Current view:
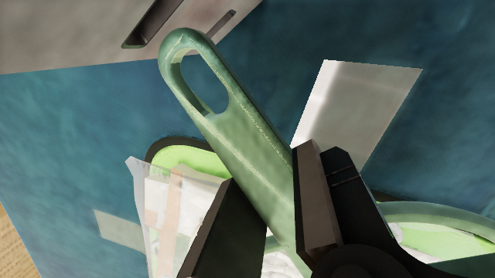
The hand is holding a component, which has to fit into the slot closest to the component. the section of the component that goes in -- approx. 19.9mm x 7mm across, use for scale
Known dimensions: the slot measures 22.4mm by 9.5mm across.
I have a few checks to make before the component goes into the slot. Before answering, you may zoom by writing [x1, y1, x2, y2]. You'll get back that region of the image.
[40, 0, 300, 260]
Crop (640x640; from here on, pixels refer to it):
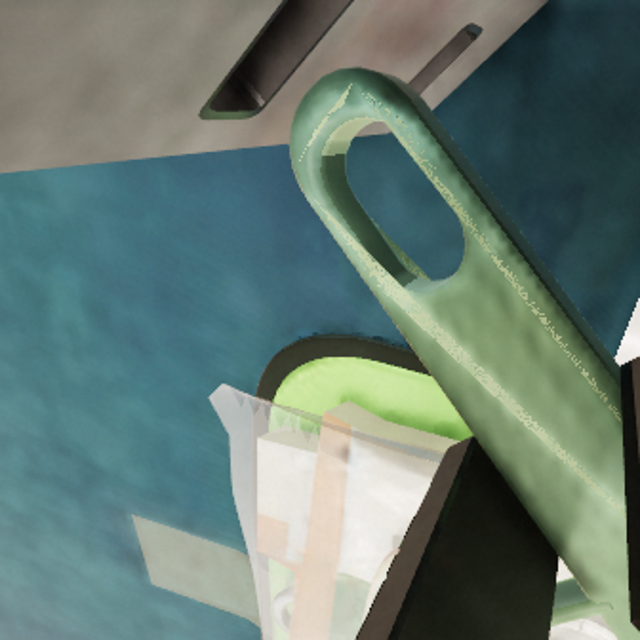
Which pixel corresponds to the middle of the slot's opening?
(284, 47)
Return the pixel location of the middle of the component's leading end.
(323, 87)
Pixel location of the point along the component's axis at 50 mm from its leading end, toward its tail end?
(547, 416)
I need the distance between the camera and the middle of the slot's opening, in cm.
7.1 cm
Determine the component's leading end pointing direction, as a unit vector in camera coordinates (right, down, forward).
[-0.55, -0.81, -0.20]
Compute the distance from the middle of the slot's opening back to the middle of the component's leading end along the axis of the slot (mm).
6 mm
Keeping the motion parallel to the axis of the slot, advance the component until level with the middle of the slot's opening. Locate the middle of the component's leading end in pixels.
(288, 41)
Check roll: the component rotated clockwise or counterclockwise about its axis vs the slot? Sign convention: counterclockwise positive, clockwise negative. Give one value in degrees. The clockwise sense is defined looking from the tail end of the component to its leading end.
0
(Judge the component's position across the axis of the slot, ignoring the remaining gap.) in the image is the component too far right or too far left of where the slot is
too far right
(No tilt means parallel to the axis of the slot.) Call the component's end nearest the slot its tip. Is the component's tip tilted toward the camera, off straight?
No.
